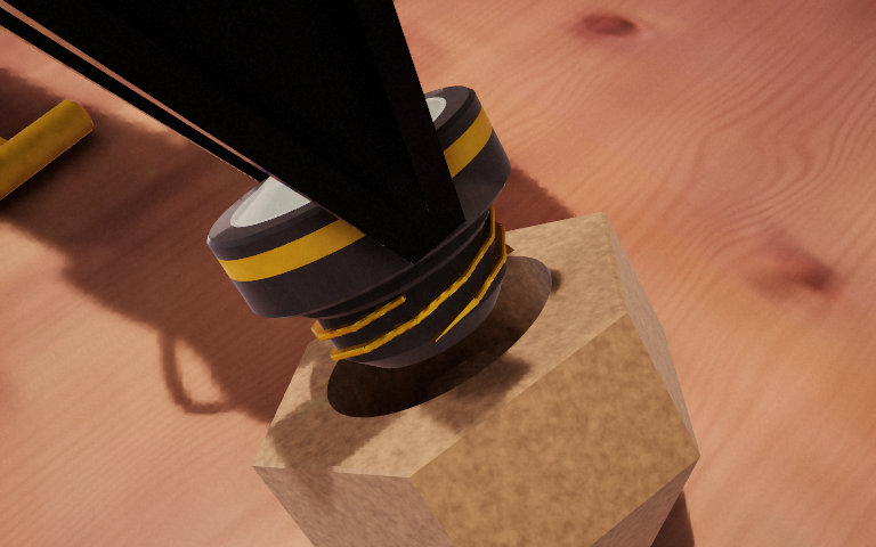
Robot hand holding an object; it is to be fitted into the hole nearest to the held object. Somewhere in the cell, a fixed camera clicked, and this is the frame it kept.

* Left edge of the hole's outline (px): (327, 397)
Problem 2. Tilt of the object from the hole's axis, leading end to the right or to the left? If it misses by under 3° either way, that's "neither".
neither
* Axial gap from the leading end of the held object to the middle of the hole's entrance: 9 mm
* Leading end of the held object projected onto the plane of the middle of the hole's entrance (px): (454, 357)
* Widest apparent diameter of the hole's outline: 257 px
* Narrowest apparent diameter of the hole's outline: 103 px
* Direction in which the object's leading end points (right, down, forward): [0.46, 0.82, 0.35]
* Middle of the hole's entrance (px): (436, 330)
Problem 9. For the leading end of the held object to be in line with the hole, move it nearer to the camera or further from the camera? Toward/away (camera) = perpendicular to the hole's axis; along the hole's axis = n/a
Further
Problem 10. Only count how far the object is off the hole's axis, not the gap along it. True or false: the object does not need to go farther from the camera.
False
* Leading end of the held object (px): (432, 322)
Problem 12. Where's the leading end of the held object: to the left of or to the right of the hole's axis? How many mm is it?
0 mm
